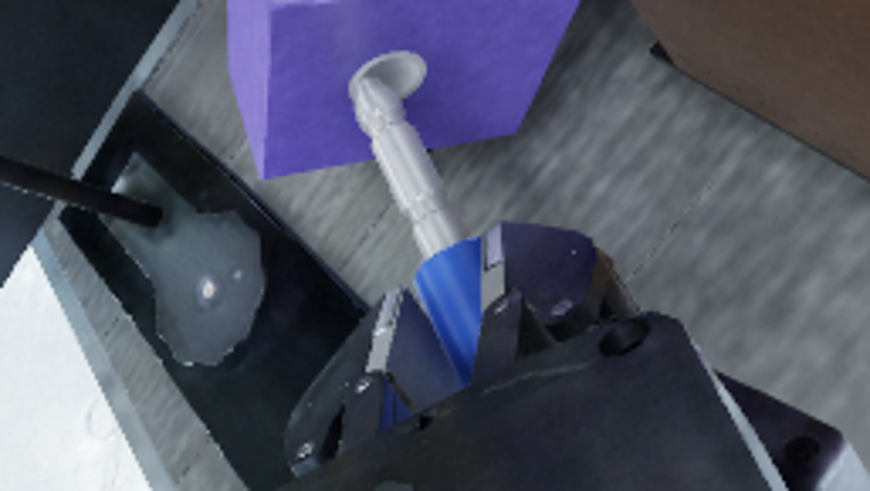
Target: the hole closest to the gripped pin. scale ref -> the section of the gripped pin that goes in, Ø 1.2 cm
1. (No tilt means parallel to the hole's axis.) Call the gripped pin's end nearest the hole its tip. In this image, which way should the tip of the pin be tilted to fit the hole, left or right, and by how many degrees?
Right, 3.4 degrees
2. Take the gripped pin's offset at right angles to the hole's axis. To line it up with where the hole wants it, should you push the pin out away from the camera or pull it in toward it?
Push out
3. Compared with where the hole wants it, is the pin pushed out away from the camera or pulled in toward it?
Pulled in
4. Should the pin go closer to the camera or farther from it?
Farther
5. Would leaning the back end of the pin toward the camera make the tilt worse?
No
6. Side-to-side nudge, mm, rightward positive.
5.8 mm
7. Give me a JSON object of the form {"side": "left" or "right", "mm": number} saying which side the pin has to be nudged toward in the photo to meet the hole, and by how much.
{"side": "right", "mm": 5.8}
